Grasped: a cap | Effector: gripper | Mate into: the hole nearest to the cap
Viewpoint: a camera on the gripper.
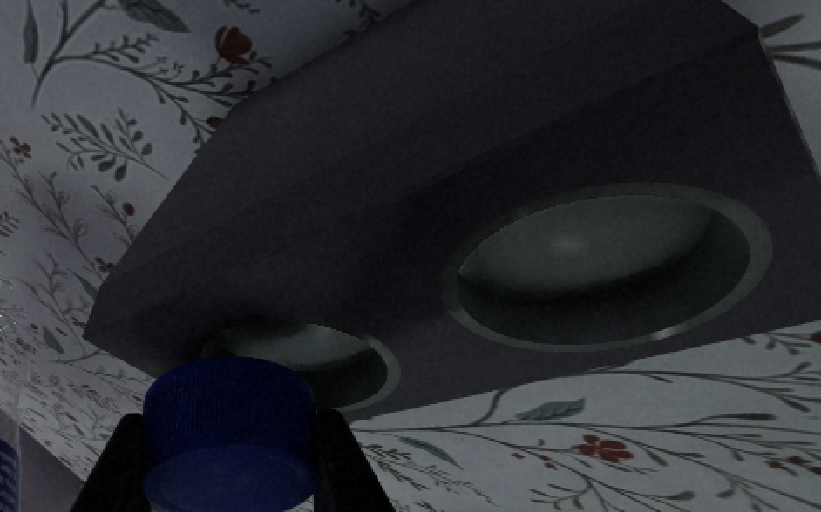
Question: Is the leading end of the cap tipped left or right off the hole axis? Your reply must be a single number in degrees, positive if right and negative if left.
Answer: -8.0

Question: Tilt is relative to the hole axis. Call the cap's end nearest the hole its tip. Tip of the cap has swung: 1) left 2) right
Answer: 1

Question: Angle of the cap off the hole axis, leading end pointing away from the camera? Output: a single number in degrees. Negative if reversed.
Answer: 5.9

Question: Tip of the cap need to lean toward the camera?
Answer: Yes

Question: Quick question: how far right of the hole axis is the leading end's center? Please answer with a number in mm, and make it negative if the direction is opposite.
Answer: -11.0

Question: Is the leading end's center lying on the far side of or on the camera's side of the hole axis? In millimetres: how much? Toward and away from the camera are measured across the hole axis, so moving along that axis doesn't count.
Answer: far side, 0.4 mm

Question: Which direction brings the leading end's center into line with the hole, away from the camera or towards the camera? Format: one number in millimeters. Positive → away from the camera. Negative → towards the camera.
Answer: -0.4
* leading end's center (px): (229, 405)
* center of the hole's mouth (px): (292, 369)
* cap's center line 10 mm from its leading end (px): (230, 469)
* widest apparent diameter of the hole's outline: 187 px
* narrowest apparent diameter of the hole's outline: 87 px
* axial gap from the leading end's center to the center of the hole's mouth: 7.1 mm
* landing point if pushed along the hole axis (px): (233, 364)
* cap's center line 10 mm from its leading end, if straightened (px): (221, 471)
